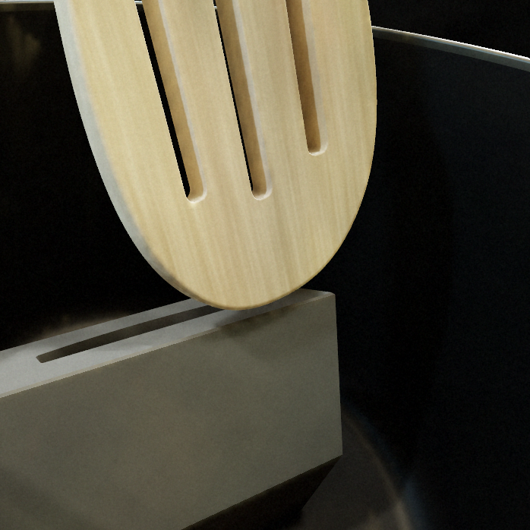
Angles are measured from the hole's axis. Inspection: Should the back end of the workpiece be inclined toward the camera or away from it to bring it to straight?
The back end should be inclined 7.4° away from the camera.

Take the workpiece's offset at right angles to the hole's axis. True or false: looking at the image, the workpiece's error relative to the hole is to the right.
True

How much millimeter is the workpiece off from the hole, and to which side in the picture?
26.9 mm to the right

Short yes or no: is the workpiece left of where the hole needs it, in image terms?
No

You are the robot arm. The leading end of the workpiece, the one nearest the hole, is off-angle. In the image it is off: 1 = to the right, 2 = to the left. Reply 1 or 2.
1

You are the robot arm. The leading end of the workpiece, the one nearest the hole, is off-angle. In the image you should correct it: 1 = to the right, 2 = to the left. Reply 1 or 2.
2

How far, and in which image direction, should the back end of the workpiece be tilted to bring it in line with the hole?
5.4° to the right

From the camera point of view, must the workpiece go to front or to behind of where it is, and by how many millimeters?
To behind, 3.2 mm

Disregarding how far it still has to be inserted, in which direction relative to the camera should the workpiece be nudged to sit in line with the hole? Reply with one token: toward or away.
away

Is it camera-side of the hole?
Yes.
